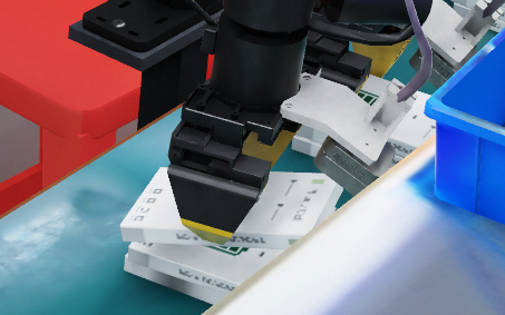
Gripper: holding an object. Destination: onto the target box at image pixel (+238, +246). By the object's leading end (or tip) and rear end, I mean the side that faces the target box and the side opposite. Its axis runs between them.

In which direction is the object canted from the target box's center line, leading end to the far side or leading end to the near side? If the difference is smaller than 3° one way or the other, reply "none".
near side
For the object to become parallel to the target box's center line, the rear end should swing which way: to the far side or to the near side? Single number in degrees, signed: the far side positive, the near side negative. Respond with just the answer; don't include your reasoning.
-4
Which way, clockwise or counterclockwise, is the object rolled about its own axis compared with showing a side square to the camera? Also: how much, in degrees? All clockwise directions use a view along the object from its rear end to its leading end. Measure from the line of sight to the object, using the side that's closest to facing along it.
clockwise, 23°
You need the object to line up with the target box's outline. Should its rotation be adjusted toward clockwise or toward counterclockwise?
It should be adjusted toward clockwise.
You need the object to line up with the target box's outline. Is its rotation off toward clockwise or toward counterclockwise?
It's off toward counterclockwise.
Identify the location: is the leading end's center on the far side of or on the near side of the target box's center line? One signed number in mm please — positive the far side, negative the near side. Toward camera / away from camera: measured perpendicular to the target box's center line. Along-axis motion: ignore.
-29
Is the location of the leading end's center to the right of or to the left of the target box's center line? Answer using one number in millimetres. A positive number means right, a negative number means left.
-5
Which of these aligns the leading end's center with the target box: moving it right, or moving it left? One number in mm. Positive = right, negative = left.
5
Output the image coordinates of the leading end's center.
(234, 215)
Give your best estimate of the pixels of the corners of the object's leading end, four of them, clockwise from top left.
(162, 183), (343, 190), (311, 251), (122, 241)
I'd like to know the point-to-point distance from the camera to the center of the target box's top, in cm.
131.4 cm
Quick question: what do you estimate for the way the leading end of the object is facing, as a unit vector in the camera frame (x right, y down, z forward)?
[0.11, 0.90, 0.43]
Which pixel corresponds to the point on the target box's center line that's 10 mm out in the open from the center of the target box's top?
(239, 234)
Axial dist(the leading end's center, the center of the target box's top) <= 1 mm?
no
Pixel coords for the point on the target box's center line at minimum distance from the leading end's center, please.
(244, 193)
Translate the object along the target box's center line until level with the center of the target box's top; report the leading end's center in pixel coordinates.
(228, 269)
